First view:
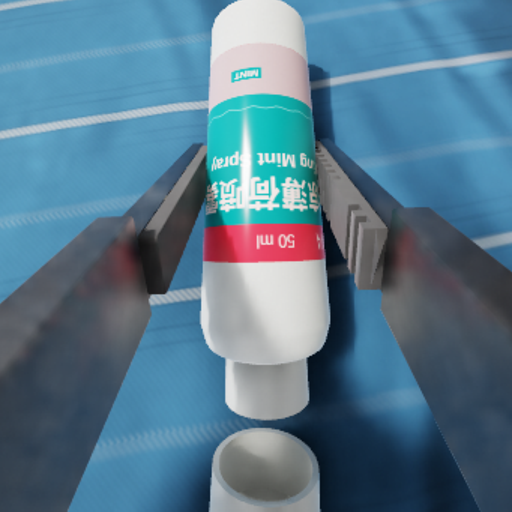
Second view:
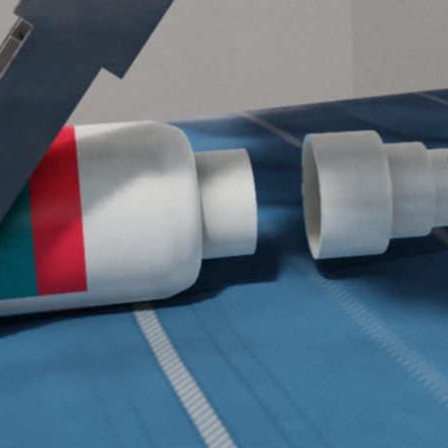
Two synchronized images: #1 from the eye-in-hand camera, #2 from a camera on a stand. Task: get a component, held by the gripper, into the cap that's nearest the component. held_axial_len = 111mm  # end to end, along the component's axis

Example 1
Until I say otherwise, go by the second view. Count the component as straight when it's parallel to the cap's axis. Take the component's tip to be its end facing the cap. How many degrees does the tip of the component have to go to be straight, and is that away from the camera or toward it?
3°, toward the camera
